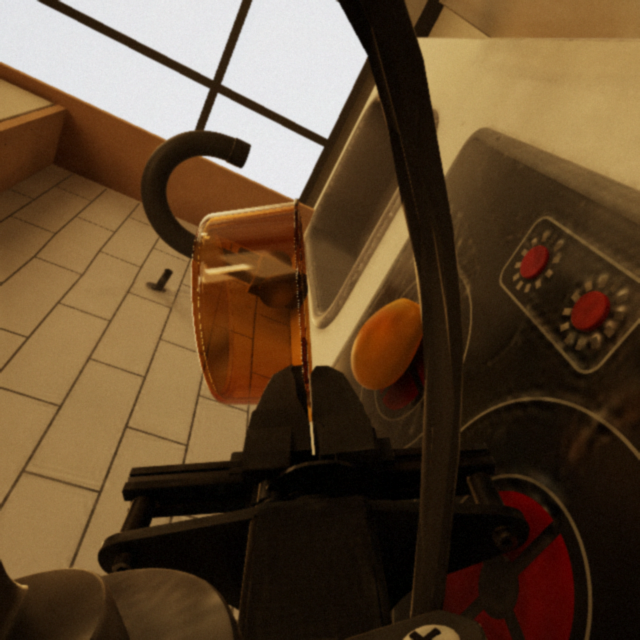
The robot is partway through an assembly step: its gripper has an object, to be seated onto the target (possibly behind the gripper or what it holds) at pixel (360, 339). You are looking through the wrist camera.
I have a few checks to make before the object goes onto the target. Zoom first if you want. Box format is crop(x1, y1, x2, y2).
crop(160, 90, 520, 450)
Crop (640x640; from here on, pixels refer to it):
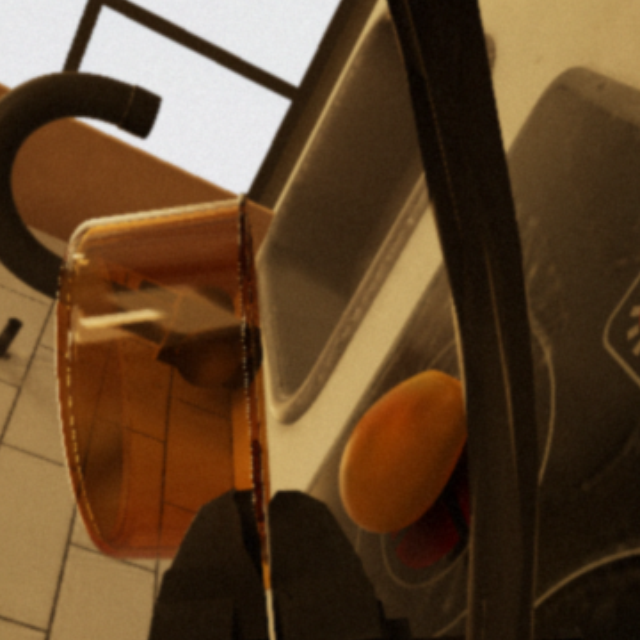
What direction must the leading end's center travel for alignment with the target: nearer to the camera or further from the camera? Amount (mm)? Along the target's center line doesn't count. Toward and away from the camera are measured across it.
further, 12.9 mm
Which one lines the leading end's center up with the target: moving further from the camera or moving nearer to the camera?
further
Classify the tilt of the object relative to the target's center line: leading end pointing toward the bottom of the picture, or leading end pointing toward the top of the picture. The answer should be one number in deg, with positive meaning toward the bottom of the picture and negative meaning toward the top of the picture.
-26
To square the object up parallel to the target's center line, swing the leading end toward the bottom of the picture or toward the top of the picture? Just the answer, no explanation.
down
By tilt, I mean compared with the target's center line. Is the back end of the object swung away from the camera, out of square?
Yes
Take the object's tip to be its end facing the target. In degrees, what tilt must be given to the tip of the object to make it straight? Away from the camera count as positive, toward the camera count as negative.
+15°
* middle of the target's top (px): (356, 443)
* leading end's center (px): (260, 379)
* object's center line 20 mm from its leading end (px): (174, 385)
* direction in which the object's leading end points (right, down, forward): [1.00, -0.07, 0.00]
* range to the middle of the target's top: 23.4 cm
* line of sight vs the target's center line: 69°
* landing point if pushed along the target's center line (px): (381, 430)
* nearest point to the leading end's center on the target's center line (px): (240, 396)
